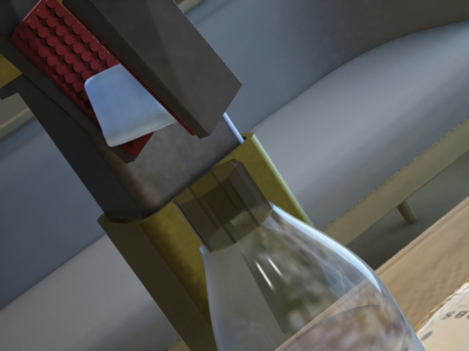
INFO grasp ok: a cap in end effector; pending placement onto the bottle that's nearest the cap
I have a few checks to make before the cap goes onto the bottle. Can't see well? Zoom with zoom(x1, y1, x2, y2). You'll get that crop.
zoom(60, 40, 260, 240)
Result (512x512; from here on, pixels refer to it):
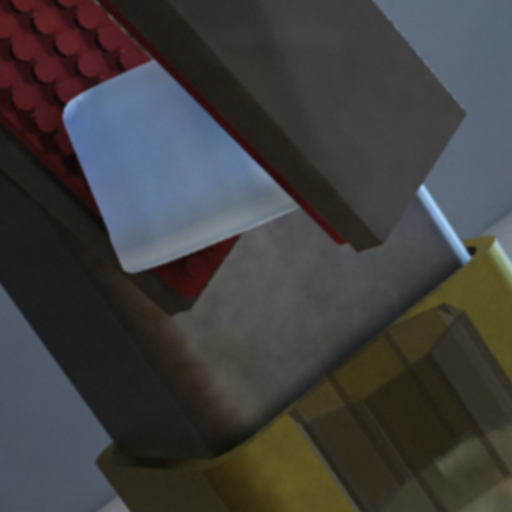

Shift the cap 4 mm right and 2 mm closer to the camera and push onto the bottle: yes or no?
No. Swing the cap's top 11° left and 8° closer to the camera, pivoting on its leading end. Then make that move, and slide it straight on.
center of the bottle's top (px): (375, 363)
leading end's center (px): (246, 227)
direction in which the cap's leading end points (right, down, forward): [0.38, 0.92, 0.11]
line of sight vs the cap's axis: 89°
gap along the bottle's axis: 23 mm
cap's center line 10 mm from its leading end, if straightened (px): (201, 160)
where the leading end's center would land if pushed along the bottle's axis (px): (347, 377)
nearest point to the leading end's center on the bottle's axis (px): (273, 211)
